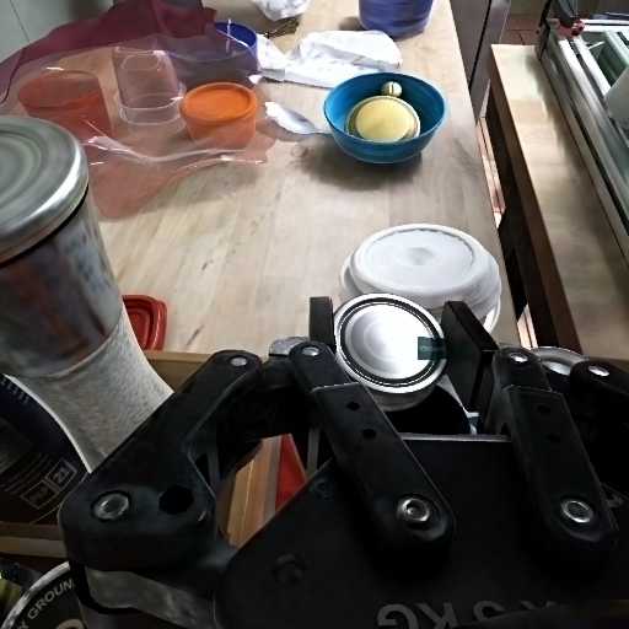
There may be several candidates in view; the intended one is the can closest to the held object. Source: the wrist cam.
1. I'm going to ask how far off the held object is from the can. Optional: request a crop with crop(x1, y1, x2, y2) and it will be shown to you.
crop(210, 270, 510, 570)
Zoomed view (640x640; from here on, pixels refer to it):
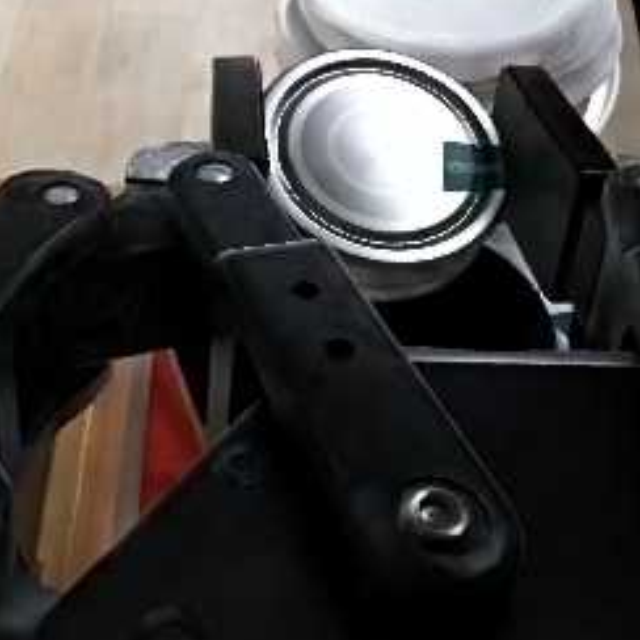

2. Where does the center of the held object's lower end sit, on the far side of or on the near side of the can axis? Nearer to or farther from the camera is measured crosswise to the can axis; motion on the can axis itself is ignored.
Far side

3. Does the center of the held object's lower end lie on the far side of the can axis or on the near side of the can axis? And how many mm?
Far side, 19.2 mm

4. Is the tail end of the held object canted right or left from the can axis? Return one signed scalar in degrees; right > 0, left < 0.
7
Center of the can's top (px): (437,332)
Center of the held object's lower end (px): (363,190)
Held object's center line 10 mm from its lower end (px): (376,158)
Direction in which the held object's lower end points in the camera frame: [-0.10, 0.60, 0.80]
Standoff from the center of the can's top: 6.1 mm
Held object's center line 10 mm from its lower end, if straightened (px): (369,156)
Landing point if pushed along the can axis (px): (360,209)
